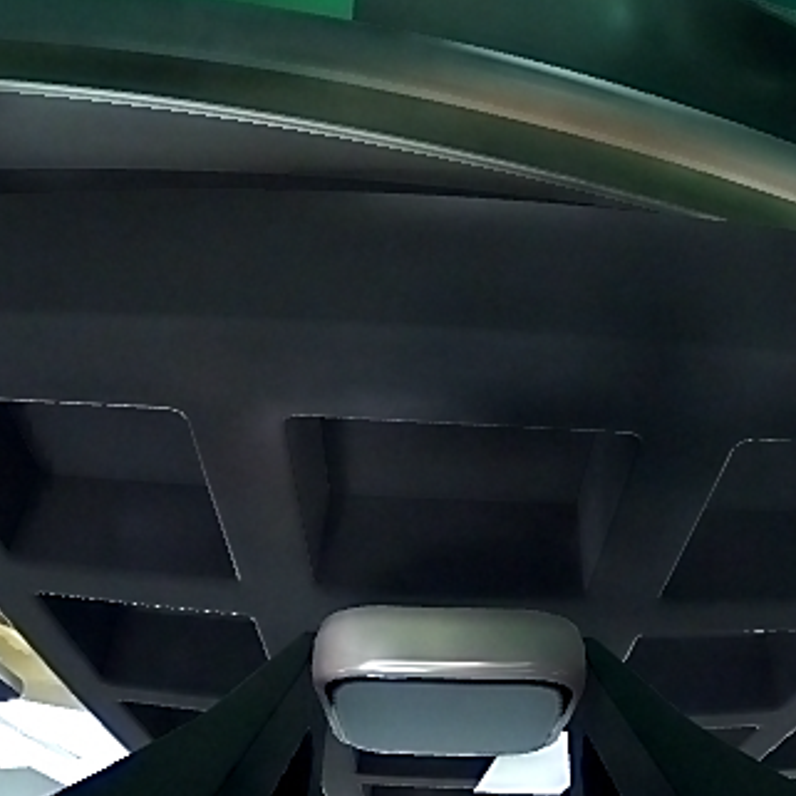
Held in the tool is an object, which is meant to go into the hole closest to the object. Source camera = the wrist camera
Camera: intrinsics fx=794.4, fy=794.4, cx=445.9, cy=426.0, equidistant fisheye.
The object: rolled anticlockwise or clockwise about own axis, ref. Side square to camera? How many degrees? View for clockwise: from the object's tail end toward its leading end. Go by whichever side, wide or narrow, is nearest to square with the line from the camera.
0°
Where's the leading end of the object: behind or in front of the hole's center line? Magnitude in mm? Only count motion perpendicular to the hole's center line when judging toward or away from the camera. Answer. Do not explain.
15 mm in front
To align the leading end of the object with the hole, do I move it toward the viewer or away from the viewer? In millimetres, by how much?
15 mm away
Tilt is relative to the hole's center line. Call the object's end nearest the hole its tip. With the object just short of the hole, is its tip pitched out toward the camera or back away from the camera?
Out toward the camera
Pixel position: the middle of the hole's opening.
(455, 525)
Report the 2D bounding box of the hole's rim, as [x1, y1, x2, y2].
[278, 416, 648, 603]
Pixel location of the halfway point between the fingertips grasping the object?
(448, 669)
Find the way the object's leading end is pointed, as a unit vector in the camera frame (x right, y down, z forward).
[0.02, -0.79, 0.61]
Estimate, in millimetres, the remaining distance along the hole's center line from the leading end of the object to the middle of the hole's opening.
33 mm
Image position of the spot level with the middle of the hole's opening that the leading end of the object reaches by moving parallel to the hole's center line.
(454, 479)
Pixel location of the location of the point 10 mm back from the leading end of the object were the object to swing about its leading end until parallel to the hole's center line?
(446, 714)
